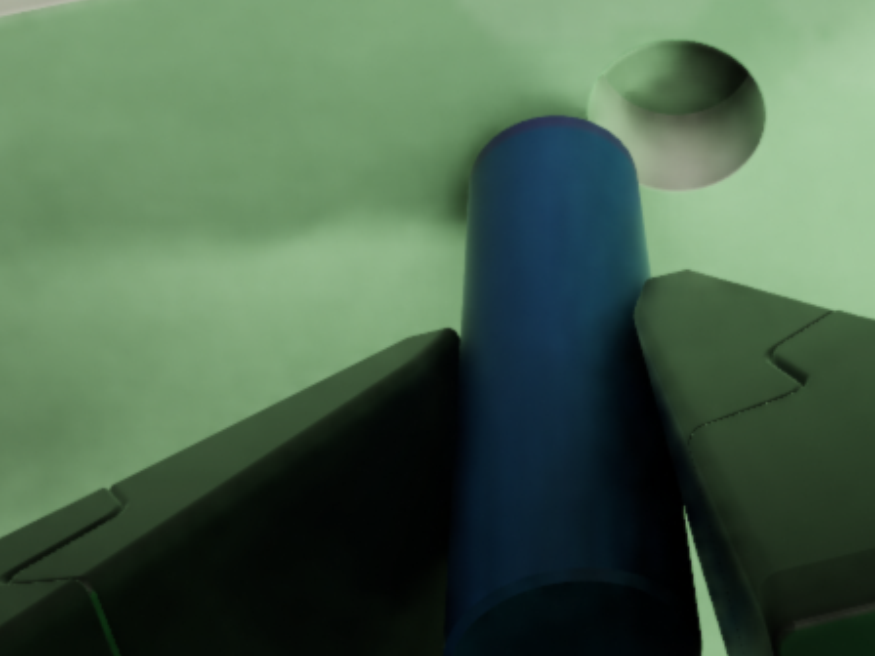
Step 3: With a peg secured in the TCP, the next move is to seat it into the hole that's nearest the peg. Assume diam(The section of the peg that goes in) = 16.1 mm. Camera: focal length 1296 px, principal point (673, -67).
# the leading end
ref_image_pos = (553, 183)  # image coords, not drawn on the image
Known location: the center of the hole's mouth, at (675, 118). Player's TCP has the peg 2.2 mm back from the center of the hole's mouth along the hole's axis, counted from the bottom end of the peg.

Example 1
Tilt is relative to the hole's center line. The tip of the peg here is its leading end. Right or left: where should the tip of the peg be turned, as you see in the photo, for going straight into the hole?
right
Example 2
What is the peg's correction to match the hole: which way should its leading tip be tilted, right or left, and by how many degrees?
Right, 6 degrees
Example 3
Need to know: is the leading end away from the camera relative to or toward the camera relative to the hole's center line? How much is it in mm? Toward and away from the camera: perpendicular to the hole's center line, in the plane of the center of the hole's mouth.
away, 7 mm
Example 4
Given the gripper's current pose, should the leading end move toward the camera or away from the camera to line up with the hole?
toward
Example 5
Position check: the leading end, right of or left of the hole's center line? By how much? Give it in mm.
left, 11 mm
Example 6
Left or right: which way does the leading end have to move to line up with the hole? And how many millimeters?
right, 11 mm
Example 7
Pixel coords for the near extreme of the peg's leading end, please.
(557, 112)
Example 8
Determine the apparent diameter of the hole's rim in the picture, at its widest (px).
175 px
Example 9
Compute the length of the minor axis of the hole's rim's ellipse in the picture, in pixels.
149 px
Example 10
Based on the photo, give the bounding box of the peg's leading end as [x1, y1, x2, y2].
[469, 112, 636, 250]
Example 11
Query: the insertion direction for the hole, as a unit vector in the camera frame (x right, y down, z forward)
[0.00, -0.42, 0.91]
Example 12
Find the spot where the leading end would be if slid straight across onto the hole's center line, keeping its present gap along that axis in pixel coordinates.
(675, 131)
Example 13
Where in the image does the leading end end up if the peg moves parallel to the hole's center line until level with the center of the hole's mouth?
(555, 170)
